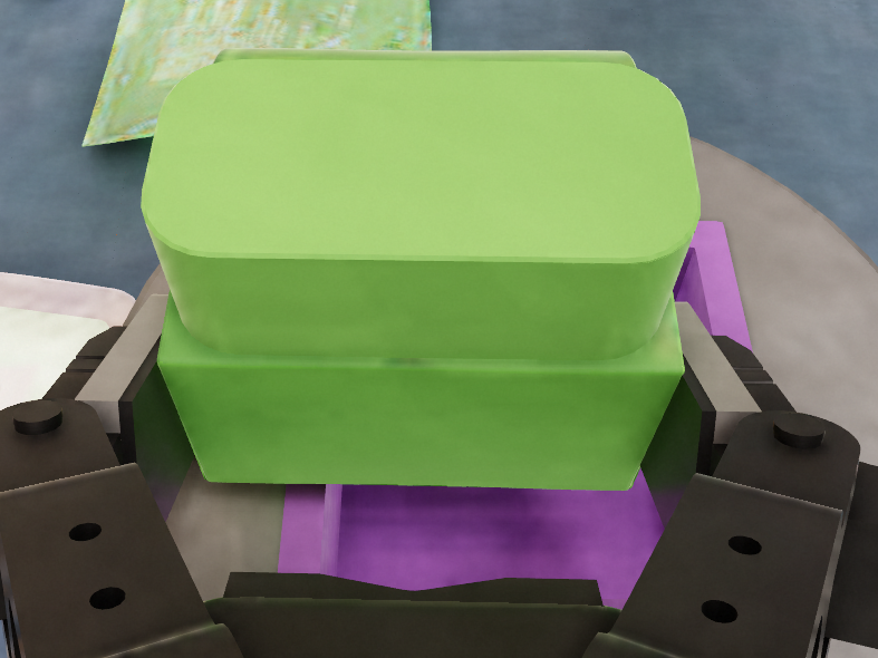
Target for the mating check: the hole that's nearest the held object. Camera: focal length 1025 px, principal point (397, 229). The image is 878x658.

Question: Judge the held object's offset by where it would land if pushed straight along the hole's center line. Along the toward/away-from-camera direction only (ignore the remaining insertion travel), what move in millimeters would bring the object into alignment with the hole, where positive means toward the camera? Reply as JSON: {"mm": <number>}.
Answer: {"mm": 8.5}

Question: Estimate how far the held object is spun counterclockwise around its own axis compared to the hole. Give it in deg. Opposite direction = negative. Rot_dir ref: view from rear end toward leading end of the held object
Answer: 0

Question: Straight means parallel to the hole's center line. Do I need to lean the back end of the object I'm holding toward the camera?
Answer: No.

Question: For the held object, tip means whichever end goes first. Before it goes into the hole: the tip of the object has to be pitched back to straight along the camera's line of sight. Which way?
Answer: Toward the lens
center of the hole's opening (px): (528, 399)
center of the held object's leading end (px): (420, 304)
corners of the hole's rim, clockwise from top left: (343, 241), (695, 247), (766, 602), (318, 592)
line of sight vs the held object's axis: 31°
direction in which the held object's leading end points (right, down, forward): [0.02, 0.58, 0.81]
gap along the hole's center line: 12.6 mm
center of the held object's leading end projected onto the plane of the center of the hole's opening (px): (419, 345)
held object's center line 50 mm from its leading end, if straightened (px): (424, 85)
